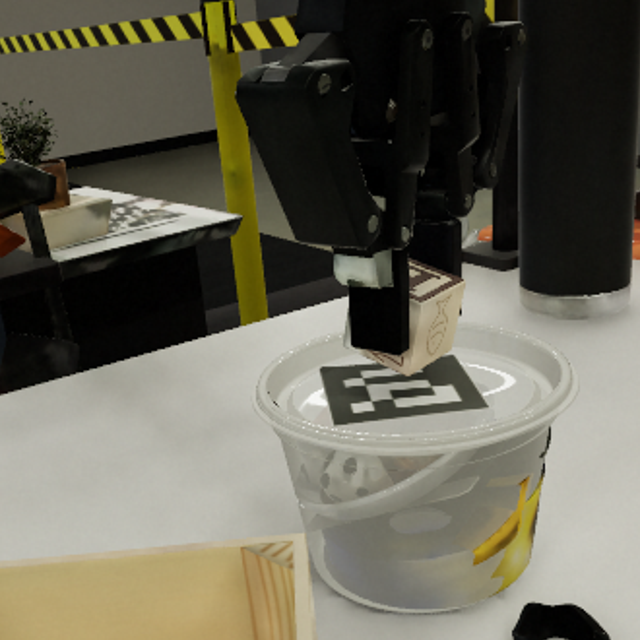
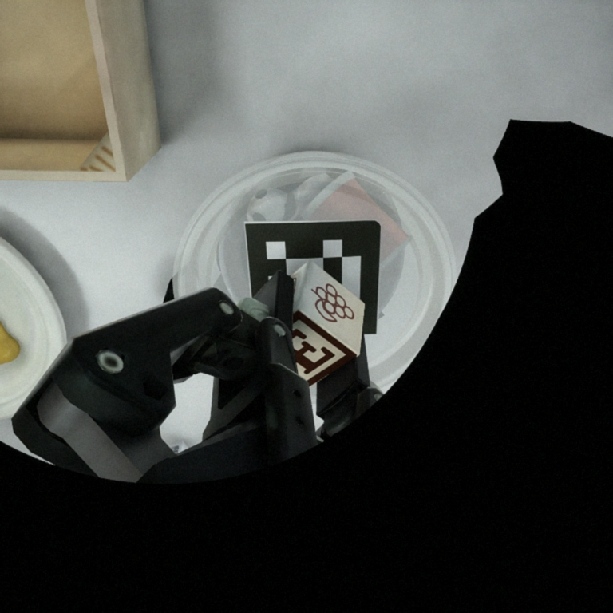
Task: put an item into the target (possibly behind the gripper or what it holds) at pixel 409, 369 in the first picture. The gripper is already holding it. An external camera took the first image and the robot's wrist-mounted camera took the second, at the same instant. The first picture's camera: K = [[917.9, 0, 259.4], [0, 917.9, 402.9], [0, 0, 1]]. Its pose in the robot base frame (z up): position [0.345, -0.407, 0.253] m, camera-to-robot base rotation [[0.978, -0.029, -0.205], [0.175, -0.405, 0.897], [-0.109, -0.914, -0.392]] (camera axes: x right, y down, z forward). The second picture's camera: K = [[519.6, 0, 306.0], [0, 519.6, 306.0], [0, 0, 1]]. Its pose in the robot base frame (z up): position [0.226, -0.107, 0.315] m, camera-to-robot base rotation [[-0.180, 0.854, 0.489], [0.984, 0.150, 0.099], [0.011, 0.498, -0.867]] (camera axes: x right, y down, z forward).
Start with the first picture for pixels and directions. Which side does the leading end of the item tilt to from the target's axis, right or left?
left
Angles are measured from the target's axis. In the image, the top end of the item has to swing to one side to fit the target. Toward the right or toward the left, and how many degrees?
Toward the left, 12°
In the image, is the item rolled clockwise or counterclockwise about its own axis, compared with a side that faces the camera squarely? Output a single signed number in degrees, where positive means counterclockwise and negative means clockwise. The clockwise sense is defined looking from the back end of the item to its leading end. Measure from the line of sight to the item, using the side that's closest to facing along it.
-29
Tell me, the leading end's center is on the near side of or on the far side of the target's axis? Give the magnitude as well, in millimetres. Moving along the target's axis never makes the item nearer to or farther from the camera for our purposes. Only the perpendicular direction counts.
near side, 2 mm
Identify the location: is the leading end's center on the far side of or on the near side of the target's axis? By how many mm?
near side, 2 mm
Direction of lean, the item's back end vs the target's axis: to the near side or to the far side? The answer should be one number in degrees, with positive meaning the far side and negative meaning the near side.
-8
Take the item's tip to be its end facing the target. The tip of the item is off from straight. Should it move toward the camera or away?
toward
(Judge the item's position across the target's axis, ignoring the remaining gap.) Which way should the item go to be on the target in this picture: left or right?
right
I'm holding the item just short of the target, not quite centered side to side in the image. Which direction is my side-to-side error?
Leftward.
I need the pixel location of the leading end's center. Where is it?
[396, 349]
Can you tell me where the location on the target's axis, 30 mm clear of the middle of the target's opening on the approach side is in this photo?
[406, 293]
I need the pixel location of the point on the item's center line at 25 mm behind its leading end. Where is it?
[408, 288]
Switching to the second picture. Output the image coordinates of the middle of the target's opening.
[315, 299]
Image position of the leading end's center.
[313, 300]
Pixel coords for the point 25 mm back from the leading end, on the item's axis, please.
[304, 343]
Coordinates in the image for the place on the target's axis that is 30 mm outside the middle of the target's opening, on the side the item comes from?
[317, 338]
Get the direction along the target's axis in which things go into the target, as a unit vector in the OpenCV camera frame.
[-0.01, -0.50, 0.87]
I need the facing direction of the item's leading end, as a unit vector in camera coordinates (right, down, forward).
[0.15, -0.64, 0.75]
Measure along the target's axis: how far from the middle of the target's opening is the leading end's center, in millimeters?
9 mm
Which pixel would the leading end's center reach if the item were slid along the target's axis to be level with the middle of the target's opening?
[313, 289]
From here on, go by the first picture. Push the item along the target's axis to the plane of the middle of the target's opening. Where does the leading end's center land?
[398, 372]
